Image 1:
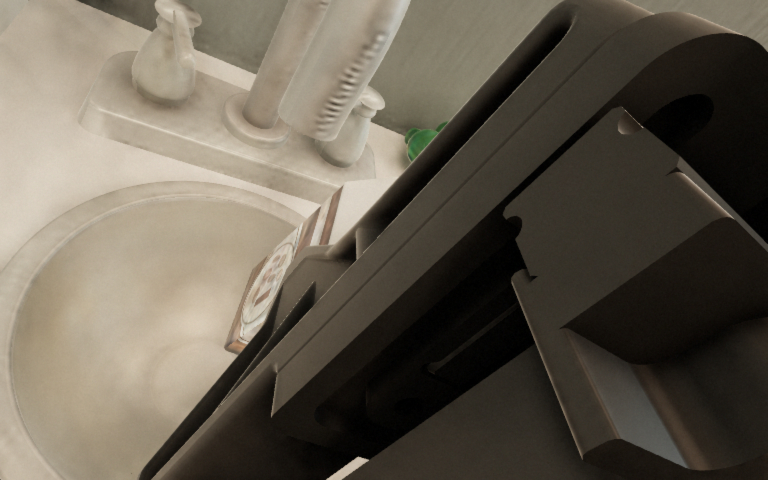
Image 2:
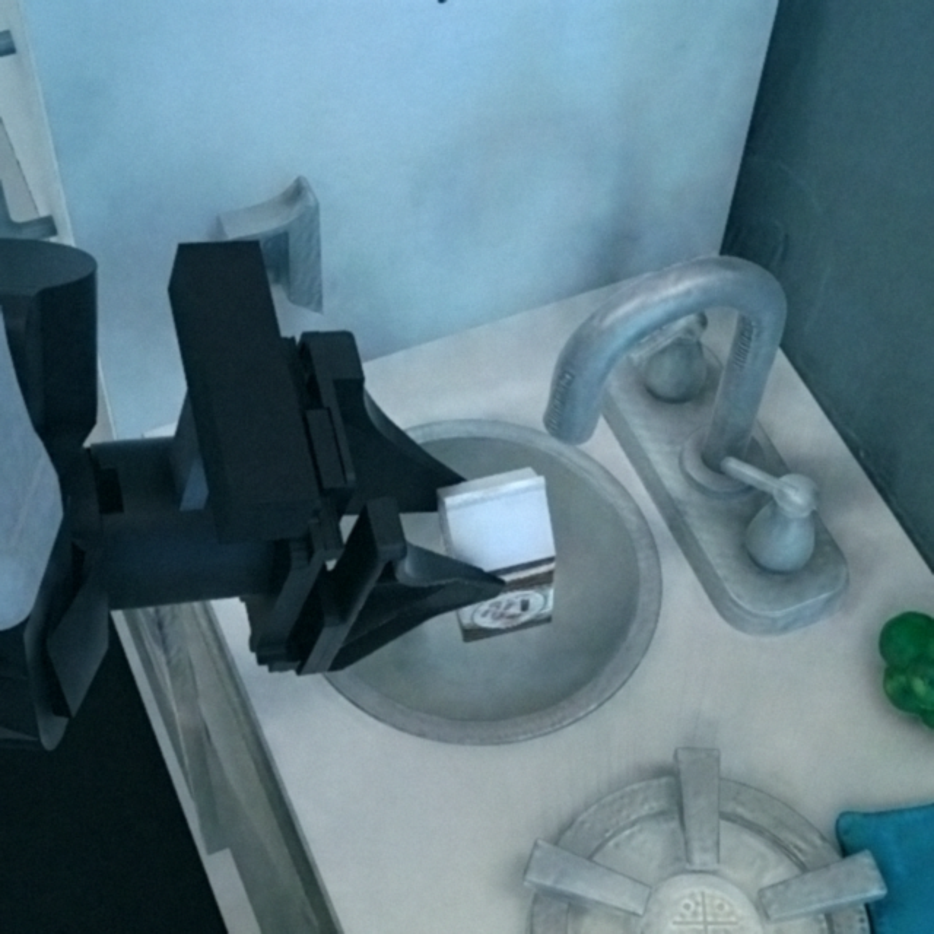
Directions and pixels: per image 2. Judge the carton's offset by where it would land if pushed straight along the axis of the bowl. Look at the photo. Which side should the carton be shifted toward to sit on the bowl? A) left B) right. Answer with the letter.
A
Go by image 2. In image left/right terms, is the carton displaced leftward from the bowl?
No
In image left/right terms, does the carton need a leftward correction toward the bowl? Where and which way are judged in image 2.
Yes
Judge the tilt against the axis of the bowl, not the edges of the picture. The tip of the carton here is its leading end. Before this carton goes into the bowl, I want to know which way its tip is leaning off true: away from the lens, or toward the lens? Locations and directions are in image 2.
Away from the lens
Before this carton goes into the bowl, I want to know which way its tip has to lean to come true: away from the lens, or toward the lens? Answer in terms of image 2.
Toward the lens
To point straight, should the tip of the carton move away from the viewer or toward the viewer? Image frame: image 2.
toward
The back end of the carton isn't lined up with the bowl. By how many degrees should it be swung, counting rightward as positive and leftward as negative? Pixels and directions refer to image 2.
+3°
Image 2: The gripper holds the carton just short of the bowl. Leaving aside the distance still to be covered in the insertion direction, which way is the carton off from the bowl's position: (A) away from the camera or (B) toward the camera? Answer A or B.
B
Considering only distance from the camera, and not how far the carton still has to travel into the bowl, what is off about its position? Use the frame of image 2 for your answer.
It is too close to the camera
